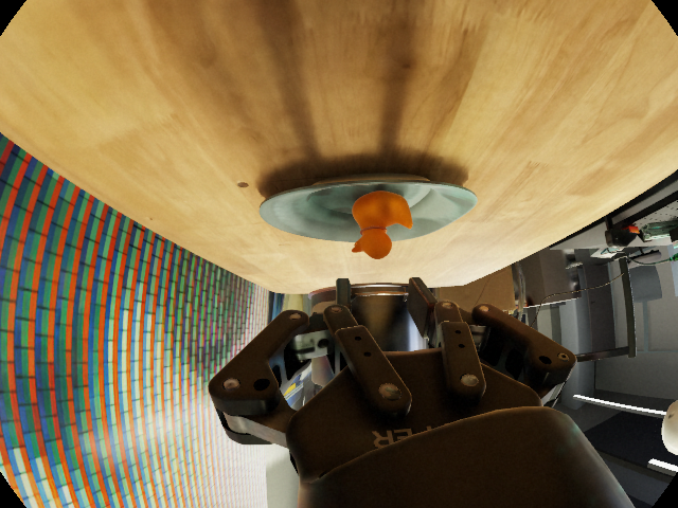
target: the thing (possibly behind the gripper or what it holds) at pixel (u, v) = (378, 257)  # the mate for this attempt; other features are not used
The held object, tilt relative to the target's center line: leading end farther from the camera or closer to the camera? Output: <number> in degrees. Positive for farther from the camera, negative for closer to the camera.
3
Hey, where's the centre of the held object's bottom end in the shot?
(368, 294)
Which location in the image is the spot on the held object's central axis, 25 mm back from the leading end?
(369, 325)
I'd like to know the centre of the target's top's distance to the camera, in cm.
21.9 cm
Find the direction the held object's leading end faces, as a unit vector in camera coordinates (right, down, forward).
[-0.02, -0.95, 0.31]
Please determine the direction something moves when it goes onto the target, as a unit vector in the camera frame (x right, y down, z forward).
[-0.03, -0.96, 0.26]
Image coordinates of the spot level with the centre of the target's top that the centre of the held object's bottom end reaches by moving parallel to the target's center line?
(366, 260)
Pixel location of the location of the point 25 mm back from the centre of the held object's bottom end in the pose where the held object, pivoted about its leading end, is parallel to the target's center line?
(369, 325)
